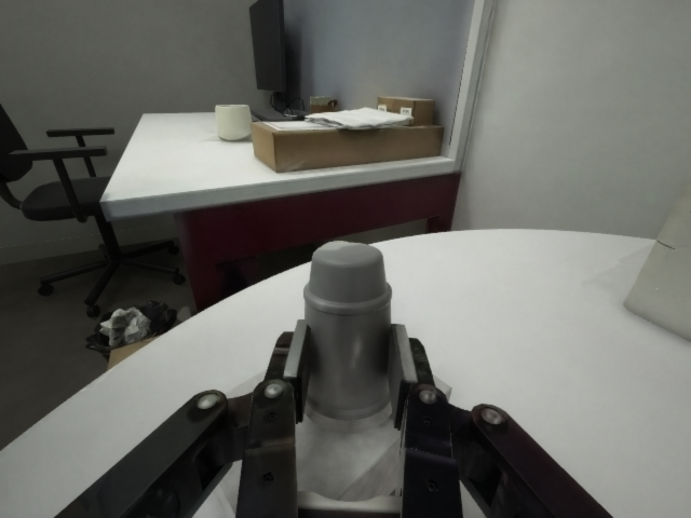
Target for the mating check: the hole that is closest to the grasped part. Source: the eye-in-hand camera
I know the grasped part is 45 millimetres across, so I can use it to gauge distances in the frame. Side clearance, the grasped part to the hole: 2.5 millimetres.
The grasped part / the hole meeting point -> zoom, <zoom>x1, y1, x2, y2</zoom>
<zoom>150, 150, 510, 510</zoom>
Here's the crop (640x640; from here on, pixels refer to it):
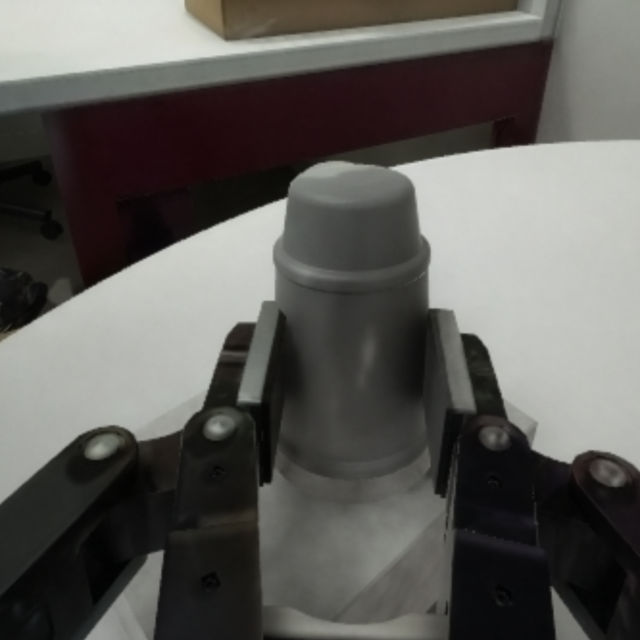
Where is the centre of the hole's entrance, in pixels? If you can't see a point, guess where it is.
[351, 419]
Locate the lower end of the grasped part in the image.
[351, 418]
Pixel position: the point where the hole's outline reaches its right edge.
[440, 422]
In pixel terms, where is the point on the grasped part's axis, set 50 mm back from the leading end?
[354, 250]
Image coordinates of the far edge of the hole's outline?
[353, 355]
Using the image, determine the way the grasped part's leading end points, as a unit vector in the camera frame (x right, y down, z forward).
[-0.01, 0.94, 0.33]
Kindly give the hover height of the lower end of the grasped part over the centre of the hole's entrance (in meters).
0.006 m
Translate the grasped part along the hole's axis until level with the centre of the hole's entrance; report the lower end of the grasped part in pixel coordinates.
[351, 432]
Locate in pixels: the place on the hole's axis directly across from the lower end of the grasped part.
[352, 405]
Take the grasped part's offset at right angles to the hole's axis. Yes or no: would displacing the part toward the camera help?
No
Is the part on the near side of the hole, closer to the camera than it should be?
Yes
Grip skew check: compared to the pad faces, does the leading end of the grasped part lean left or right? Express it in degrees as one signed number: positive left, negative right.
-2
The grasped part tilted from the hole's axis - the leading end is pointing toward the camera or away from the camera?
Toward
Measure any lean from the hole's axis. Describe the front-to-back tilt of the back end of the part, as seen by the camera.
Leaning away from the camera
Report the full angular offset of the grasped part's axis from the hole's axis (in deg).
9°
